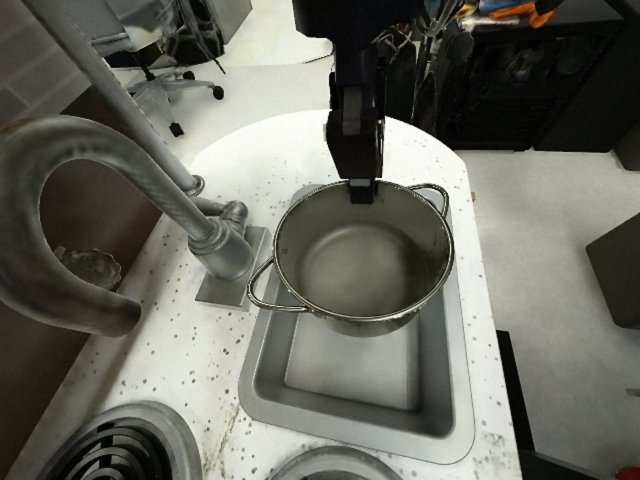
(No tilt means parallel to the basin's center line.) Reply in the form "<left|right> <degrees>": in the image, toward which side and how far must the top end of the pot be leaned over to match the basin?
right 2
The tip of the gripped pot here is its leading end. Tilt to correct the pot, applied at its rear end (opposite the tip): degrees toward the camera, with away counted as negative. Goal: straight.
7°
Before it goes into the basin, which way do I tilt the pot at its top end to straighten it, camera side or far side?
Camera side
